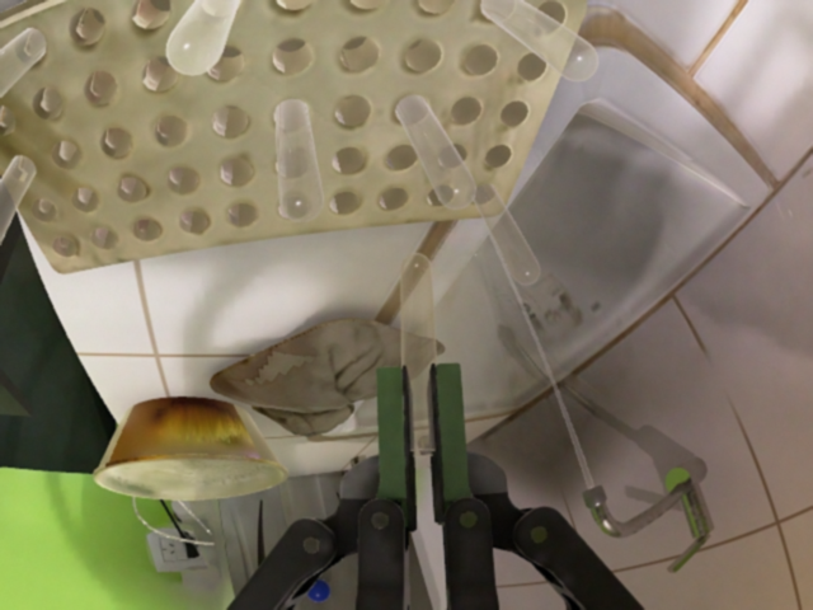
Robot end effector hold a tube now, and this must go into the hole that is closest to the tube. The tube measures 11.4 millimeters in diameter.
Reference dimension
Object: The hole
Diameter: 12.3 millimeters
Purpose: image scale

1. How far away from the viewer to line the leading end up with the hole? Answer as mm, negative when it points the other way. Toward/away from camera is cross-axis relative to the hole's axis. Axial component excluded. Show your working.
Leading end at [415, 256], hole at [394, 198]
Gap along the axis ≈ 32.5 mm
Pushed straight in, it lands at [394, 199]
Its miss has a component of 0.6 px away from the viewer
Scale that way ≈ 1.7 px/mm
Offset = 0.6 / 1.7 = 0.4 mm
So: -0.4

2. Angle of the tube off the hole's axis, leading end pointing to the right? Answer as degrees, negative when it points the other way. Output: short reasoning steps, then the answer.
Leading end at [415, 256]
50 mm back along its center line: [419, 384]
If it were straight, that would be at [458, 377]
The difference has a component of 38.5 px to the left
At about 3.22 px/mm, that's 38.5 / 3.22 = 12.0 mm
Its tail end leans asin(12.0 / 50) = 14° that way, so its leading end points to the right
So: 14
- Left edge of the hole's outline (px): [380, 203]
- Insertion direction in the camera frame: [-0.25, -0.81, 0.52]
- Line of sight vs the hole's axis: 44 degrees
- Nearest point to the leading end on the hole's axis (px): [414, 256]
